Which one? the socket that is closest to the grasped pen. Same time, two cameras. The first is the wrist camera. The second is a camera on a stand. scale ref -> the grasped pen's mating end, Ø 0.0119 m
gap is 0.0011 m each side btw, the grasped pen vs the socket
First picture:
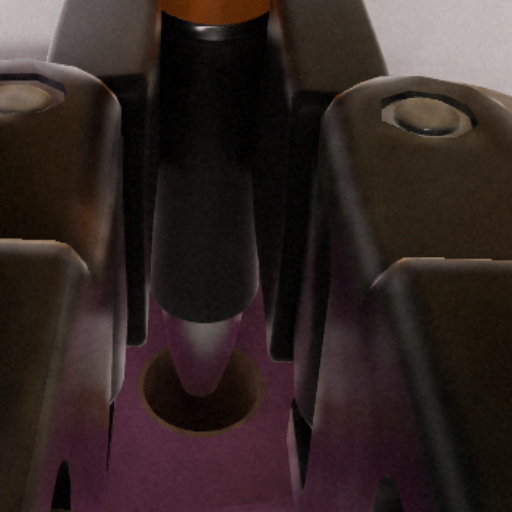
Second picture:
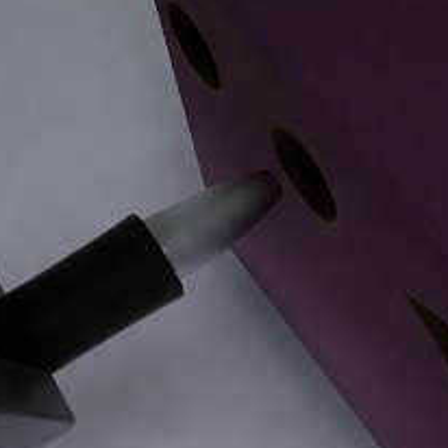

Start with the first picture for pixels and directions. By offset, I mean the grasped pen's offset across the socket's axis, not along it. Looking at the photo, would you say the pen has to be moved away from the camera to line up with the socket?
Yes
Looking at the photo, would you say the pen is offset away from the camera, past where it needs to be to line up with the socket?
No
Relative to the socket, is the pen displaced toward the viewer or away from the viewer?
Toward the viewer
